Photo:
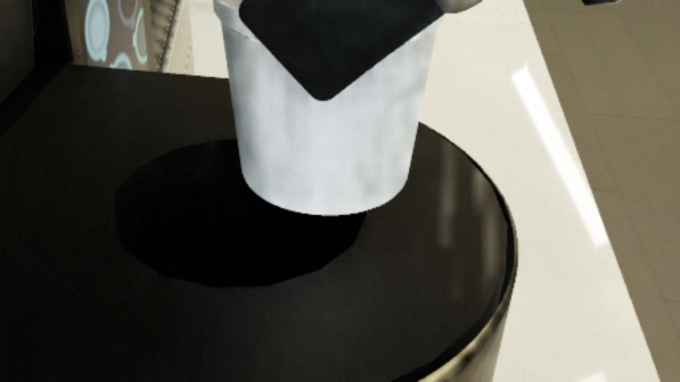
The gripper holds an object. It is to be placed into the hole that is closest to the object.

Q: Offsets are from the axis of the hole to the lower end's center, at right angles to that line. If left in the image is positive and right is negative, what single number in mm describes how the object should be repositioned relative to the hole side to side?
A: +18.4 mm

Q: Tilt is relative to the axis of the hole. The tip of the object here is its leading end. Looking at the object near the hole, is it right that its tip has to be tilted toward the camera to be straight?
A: No

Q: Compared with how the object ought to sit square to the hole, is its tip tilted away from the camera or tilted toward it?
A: Toward it

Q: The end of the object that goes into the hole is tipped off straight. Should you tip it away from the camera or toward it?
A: away
